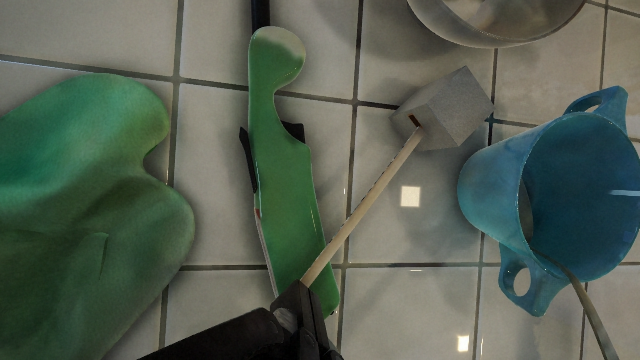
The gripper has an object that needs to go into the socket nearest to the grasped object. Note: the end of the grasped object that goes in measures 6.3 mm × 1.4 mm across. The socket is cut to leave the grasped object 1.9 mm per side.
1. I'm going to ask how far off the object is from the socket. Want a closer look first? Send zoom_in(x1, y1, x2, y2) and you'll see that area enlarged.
zoom_in(390, 70, 490, 170)
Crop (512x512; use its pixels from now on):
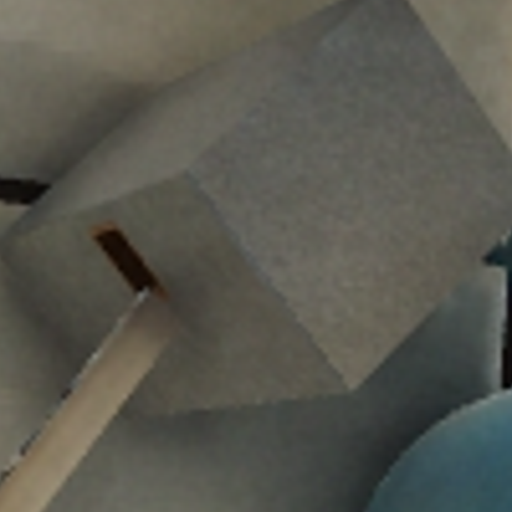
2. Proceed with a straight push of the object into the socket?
Not yet. Swing the object's tail end 8° toward the top of the picture and 2° away from the viewer, pivoting on its leading end. Move the object 7 mm toward the top of the picture. Then guide it straight in.
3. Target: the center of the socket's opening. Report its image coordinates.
(129, 263)
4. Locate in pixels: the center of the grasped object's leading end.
(164, 306)
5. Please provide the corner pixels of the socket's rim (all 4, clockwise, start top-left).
(92, 235), (116, 227), (165, 293), (141, 299)
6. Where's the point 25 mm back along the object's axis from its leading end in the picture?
(47, 458)
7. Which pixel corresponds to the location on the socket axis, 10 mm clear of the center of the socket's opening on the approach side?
(73, 316)
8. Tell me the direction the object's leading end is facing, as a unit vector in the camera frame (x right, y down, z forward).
[0.62, -0.75, 0.21]
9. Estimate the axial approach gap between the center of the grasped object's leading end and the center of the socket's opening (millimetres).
1 mm
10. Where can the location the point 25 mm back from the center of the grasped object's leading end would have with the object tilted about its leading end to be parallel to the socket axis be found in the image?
(23, 442)
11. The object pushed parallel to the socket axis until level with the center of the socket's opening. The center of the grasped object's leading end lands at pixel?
(170, 300)
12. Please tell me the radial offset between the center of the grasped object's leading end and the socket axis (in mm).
7 mm
